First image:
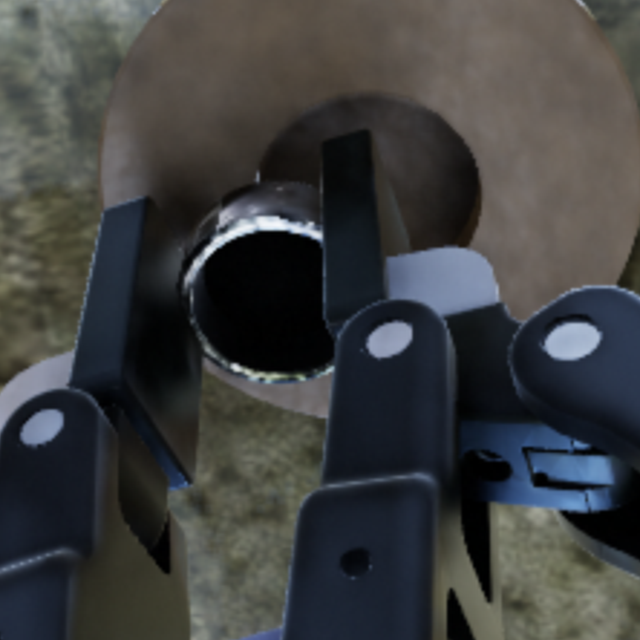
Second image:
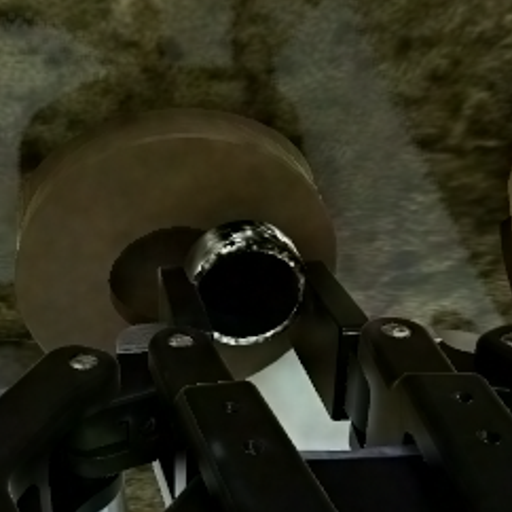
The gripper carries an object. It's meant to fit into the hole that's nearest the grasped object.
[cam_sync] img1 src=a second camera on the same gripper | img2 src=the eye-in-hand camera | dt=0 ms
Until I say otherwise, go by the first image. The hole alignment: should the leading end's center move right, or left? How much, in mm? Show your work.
Leading end at [279, 264], hole at [367, 202]
Gap along the axis ≈ 2.7 mm
Pushed straight in, it lands at [281, 256]
Its miss has a component of 79.5 px left
Scale that way ≈ 6.71 px/mm
Offset = 79.5 / 6.71 = 11.8 mm
So: right, 11.8 mm

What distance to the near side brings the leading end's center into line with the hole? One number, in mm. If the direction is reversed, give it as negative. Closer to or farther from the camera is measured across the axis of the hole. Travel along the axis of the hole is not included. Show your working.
The first image: leading end at [279, 264], hole at [367, 202]
The second image: leading end at [239, 271], hole at [174, 284]
Let g be the gap along the axis, d the offset away from the first image's camera, and s the offset to the right in the first image
s ≈ -11.8 mm
In the first image it looks 9.7 mm out along the axis: 0.41 g + 0.91 d + 0.08 s = 9.7
In the second image it looks 0.1 mm out along the axis: 0.59 g - 0.66 d - 0.46 s = 0.1
Solving: g = 2.7 mm, d = 10.5 mm
So: 10.5
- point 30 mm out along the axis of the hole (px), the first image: [364, 304]
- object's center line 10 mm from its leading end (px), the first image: [276, 300]
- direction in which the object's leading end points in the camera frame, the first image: [0.01, -0.54, 0.84]
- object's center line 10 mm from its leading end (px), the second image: [247, 293]
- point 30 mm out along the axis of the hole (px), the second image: [192, 365]
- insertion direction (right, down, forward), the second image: [-0.01, -0.58, 0.82]
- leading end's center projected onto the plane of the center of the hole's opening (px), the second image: [237, 264]

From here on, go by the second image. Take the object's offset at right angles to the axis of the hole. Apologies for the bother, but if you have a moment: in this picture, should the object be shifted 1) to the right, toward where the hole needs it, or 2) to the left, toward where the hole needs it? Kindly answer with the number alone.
2

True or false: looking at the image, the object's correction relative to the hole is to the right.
False

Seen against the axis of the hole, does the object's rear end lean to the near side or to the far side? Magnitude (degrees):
near side, 3°
